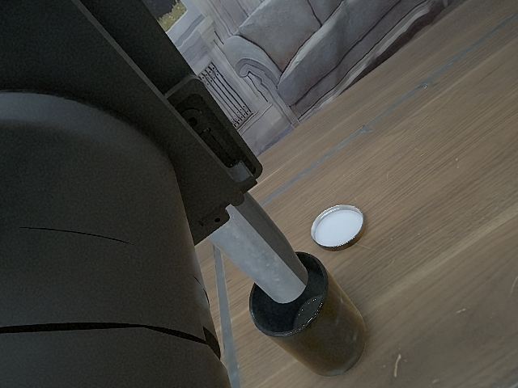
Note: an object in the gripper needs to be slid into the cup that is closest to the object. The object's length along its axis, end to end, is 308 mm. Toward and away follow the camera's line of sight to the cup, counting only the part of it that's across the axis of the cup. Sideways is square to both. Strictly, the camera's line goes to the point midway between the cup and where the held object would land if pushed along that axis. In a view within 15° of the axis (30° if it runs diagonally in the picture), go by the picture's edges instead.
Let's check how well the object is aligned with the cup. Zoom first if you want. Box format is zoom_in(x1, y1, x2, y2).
zoom_in(200, 200, 370, 370)
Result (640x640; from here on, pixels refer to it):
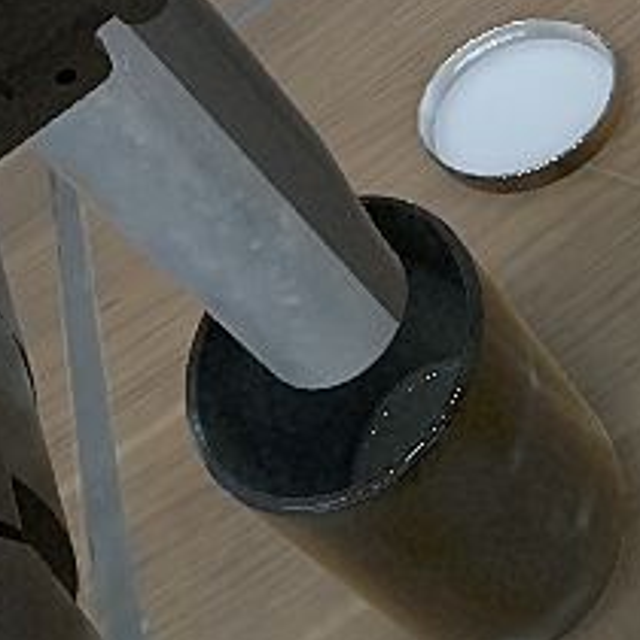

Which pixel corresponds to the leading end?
[332, 309]

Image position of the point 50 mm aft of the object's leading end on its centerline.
[232, 203]

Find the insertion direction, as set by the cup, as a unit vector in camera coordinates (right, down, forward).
[0.55, 0.69, 0.47]

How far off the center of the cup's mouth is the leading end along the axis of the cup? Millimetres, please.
2.8 mm

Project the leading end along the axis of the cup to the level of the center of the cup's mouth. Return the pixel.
[337, 314]

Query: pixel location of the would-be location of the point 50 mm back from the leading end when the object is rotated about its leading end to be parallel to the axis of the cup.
[232, 202]

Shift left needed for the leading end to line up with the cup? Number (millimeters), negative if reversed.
6.8

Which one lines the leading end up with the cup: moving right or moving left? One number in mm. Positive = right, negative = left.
-6.8

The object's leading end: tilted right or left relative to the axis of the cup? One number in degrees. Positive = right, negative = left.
0
